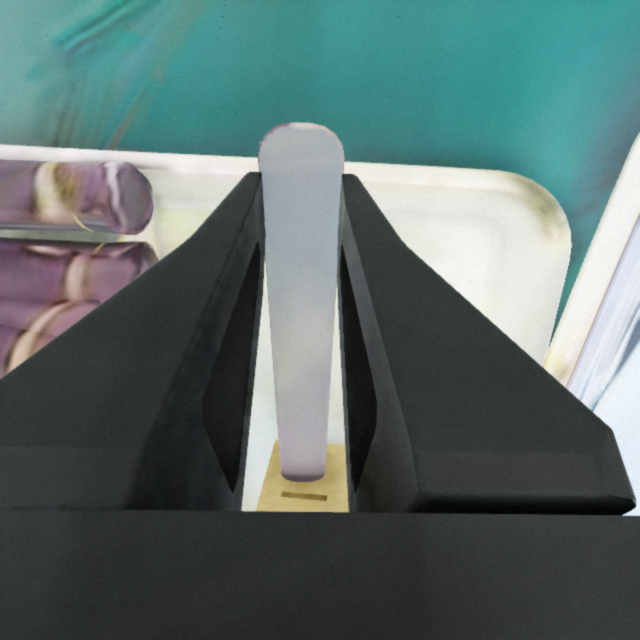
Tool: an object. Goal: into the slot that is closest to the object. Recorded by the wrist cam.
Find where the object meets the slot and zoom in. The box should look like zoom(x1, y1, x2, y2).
zoom(190, 360, 370, 540)
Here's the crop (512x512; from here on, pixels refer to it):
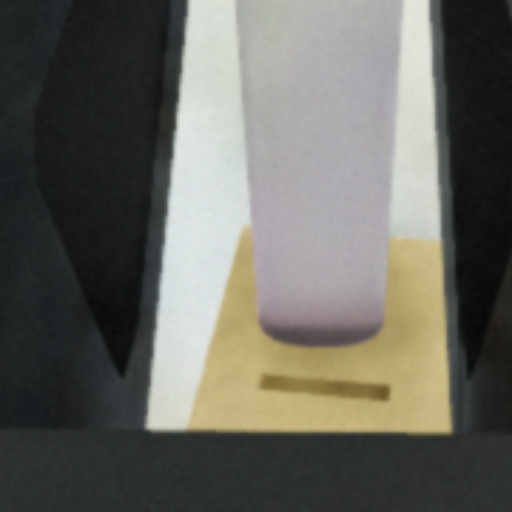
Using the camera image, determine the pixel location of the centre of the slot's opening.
(323, 387)
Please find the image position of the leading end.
(321, 343)
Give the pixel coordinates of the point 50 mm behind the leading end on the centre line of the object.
(320, 147)
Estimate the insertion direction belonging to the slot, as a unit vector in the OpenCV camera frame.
[0.07, 0.79, 0.61]
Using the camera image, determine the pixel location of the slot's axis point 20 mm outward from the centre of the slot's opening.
(309, 299)
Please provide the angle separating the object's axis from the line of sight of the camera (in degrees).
26 degrees
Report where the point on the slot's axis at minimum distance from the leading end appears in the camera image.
(322, 379)
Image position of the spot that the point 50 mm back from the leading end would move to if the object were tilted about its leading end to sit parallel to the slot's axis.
(283, 98)
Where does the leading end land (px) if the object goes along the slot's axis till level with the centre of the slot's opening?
(322, 351)
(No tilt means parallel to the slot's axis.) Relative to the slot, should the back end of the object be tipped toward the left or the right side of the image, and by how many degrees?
Toward the left side, 4 degrees
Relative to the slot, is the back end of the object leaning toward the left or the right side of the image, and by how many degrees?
Toward the right side, 4 degrees
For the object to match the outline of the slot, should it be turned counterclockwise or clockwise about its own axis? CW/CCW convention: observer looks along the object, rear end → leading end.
clockwise
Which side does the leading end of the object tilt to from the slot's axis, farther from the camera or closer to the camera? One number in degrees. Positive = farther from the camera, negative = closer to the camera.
9
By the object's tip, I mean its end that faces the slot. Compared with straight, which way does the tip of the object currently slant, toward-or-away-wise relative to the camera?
Away from the camera
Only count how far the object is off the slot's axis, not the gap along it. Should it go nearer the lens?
Yes
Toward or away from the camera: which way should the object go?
Toward the camera
